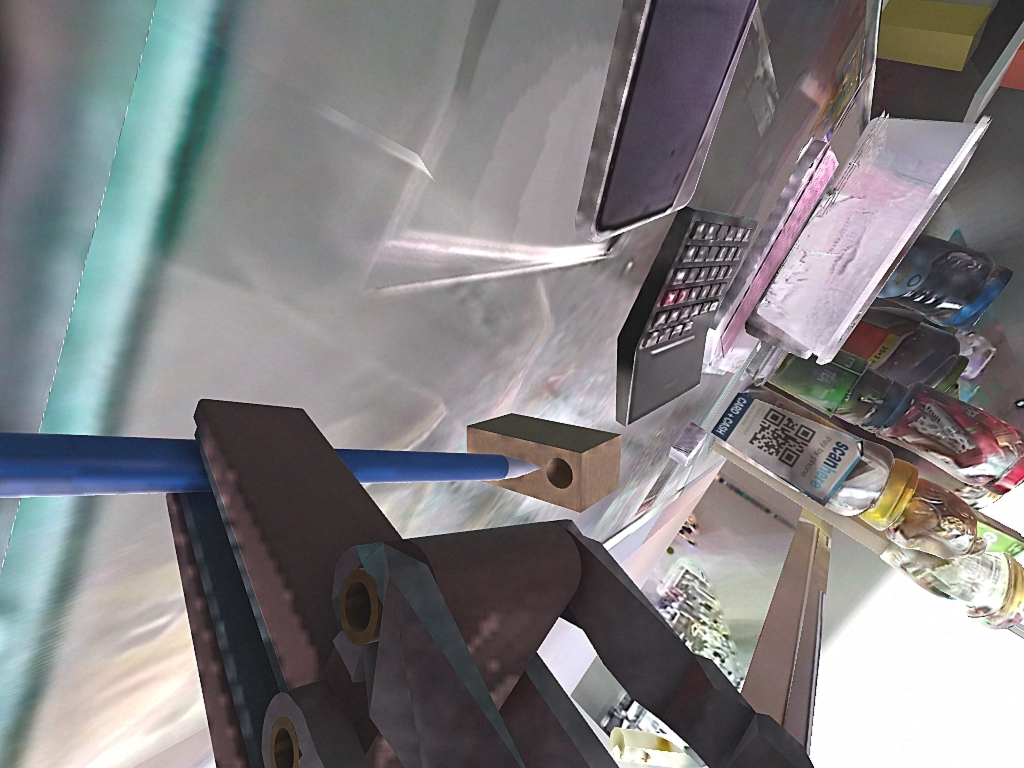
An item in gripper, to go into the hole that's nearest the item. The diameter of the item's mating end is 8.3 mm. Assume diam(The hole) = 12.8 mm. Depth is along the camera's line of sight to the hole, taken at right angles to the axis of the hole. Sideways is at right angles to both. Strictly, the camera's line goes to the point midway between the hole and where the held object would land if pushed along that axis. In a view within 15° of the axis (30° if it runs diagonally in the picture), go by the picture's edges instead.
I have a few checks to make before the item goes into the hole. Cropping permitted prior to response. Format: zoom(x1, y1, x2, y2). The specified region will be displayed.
zoom(440, 350, 620, 530)
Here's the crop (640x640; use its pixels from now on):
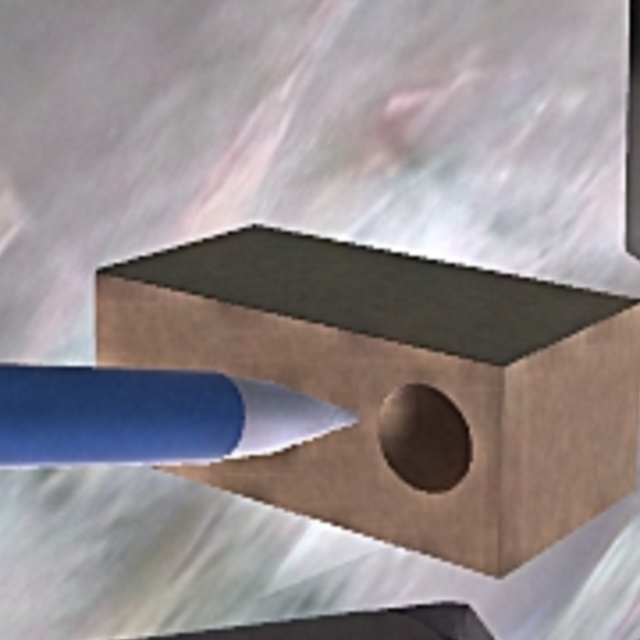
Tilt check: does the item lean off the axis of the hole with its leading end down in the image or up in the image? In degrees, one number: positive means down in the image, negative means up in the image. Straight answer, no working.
+14
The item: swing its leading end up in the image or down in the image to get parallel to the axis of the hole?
Up
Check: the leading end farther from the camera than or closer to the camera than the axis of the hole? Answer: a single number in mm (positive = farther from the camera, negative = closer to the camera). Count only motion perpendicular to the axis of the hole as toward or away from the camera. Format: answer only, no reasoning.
-9.1
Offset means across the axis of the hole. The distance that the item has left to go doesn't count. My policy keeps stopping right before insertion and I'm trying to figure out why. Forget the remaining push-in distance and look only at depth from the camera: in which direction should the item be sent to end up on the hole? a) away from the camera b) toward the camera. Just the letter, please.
a
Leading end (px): [355, 417]
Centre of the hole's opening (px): [423, 438]
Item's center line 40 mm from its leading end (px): [68, 415]
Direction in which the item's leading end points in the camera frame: [0.65, 0.13, 0.75]
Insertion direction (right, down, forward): [0.62, -0.13, 0.77]
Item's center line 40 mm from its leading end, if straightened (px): [80, 542]
